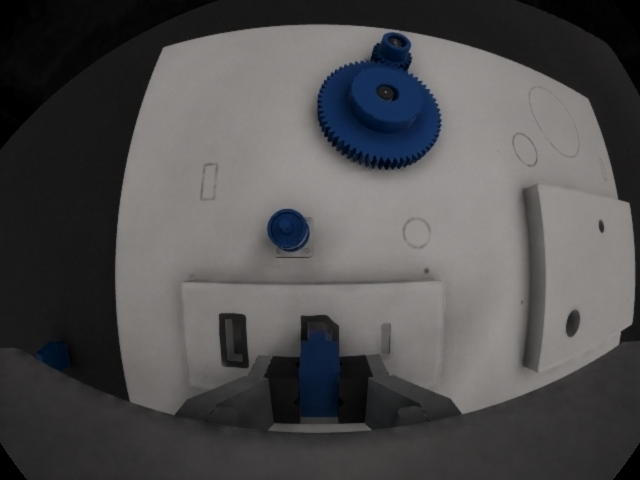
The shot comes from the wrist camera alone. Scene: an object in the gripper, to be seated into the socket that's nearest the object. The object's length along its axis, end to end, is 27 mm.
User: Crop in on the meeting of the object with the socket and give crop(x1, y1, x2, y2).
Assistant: crop(250, 290, 370, 410)
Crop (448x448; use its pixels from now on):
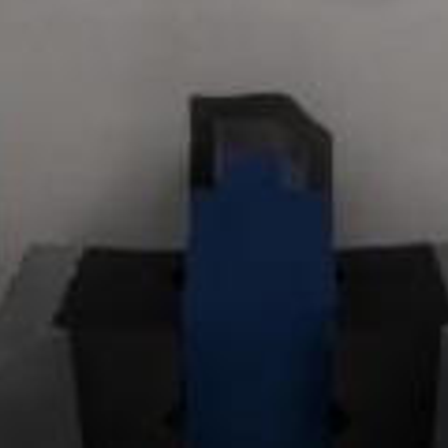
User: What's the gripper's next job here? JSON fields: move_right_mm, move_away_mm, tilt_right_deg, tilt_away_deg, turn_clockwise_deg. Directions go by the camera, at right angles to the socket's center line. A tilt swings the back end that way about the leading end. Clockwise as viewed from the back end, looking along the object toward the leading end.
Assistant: {"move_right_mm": 0.2, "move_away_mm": -0.1, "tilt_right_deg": 1, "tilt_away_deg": -19, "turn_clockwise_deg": 0}
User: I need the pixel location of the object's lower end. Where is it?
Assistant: (259,215)
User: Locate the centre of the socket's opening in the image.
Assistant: (261,199)
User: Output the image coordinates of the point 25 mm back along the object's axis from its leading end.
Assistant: (259,384)
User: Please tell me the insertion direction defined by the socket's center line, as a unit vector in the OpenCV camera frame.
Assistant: [-0.01, 0.10, 0.99]
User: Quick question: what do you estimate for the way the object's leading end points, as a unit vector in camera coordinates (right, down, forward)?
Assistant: [0.00, -0.22, 0.98]
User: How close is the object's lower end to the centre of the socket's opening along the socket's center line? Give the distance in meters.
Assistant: 0.0056 m
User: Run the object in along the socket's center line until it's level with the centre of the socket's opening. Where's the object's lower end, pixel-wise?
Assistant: (259,200)
